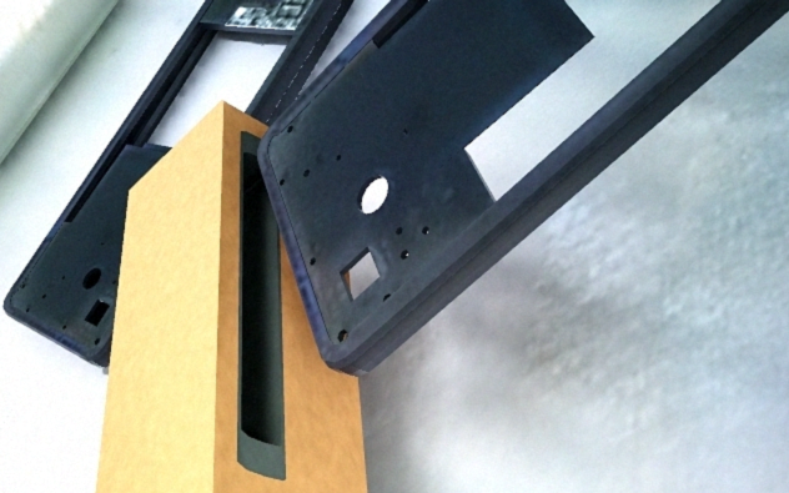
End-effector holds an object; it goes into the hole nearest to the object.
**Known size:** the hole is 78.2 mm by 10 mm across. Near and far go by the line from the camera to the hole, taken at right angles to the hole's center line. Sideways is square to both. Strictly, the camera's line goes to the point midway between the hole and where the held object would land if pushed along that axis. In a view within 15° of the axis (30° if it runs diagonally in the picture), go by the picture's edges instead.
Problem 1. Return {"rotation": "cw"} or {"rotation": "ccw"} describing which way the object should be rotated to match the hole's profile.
{"rotation": "cw"}
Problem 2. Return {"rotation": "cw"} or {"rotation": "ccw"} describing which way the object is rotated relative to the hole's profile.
{"rotation": "ccw"}
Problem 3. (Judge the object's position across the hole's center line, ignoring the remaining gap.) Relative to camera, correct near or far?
Near
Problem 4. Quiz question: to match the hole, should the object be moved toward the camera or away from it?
Toward it
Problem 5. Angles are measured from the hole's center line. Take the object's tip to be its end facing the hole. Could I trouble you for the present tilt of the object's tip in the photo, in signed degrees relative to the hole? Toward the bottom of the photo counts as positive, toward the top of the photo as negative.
+5°
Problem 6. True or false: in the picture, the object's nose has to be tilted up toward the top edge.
True
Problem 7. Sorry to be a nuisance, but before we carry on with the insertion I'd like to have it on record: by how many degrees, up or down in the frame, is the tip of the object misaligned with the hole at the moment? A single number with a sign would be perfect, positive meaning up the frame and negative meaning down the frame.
-5°
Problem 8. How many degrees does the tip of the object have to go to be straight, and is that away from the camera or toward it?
12°, away from the camera
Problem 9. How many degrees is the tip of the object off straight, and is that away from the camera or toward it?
12°, toward the camera
